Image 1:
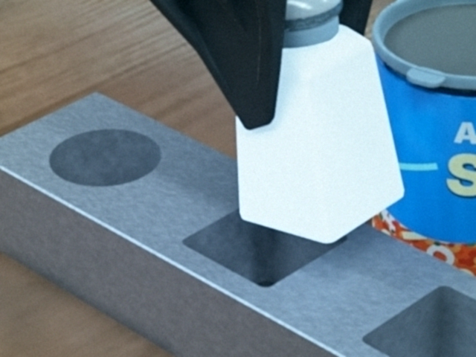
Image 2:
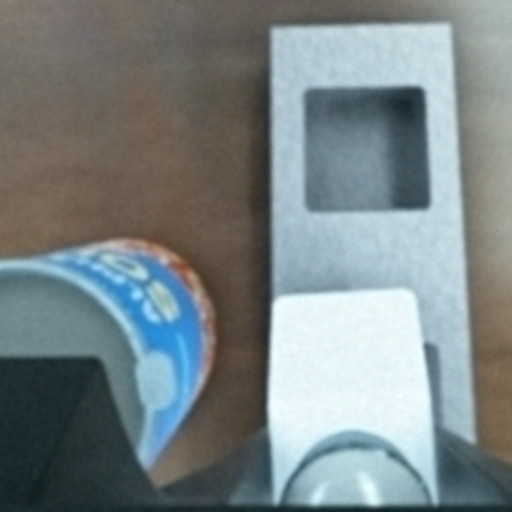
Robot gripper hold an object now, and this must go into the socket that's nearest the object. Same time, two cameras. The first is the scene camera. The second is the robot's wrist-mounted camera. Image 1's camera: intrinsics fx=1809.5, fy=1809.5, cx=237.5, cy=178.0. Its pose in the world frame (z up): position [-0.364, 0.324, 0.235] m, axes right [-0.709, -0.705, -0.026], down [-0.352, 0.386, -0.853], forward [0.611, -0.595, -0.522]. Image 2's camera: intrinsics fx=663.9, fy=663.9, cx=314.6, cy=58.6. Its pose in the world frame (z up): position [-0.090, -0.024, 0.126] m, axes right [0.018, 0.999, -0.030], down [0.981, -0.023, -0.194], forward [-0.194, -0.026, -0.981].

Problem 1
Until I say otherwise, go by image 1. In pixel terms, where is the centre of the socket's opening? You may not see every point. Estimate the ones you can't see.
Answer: (264, 239)
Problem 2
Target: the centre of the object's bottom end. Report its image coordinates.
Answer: (322, 208)
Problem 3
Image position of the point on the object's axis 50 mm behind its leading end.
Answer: (303, 58)
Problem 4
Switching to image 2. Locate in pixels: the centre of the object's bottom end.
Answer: (348, 361)
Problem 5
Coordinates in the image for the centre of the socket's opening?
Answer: (374, 415)
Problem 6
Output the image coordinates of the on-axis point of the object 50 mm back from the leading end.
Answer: (353, 470)
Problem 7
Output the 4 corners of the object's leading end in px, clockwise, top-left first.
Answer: (274, 296), (412, 288), (422, 428), (283, 436)
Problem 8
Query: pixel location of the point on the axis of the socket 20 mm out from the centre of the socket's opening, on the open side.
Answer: (379, 440)
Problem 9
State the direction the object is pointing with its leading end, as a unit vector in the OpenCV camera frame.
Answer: [0.03, 0.04, 1.00]
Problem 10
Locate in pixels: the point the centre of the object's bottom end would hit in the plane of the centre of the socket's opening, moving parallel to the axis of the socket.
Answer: (347, 347)
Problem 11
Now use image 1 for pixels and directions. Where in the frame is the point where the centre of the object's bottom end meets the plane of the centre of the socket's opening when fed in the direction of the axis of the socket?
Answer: (322, 251)
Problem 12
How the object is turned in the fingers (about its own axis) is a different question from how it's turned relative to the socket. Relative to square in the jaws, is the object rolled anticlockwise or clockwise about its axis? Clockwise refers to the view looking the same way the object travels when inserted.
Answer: anticlockwise
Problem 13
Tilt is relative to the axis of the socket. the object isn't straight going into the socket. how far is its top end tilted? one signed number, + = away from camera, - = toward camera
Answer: +6°
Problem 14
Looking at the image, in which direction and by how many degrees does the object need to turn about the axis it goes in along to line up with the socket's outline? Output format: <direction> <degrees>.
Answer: clockwise 3
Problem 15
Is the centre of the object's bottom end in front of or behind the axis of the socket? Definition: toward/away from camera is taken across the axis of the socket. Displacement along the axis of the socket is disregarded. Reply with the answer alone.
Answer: in front
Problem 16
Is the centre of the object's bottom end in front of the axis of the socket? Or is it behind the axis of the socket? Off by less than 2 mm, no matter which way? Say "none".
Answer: in front
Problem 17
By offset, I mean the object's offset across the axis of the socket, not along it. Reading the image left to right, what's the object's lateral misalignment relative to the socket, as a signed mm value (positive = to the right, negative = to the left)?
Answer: +18.3 mm
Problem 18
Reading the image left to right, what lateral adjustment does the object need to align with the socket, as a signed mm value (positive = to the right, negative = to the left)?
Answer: -18.3 mm
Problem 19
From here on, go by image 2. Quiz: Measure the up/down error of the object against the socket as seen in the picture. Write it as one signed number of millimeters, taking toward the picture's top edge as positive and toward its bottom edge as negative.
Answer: +18.0 mm
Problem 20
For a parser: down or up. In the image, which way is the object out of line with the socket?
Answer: up
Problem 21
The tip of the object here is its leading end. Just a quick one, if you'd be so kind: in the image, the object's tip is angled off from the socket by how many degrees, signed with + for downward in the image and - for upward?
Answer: -9°
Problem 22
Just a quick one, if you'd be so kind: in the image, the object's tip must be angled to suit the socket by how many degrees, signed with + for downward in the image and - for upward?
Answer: +9°
